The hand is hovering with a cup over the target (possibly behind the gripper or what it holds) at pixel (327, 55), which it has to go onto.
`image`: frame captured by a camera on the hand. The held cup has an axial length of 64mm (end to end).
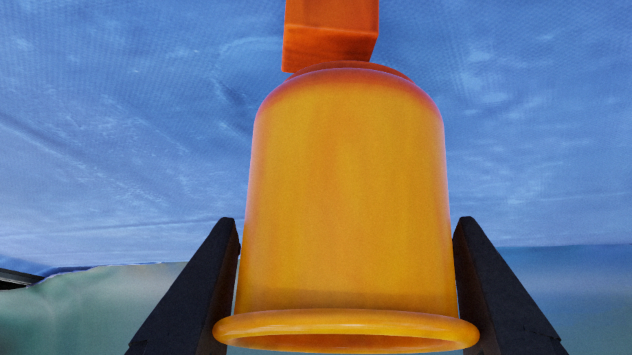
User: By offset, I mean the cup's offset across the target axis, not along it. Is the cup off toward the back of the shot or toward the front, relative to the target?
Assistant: Toward the front

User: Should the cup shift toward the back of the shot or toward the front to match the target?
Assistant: Toward the back

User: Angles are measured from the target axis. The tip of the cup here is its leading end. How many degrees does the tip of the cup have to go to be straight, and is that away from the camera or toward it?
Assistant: 2°, toward the camera

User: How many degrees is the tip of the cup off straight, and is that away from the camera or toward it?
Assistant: 2°, away from the camera

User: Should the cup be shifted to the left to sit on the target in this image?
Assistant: Yes
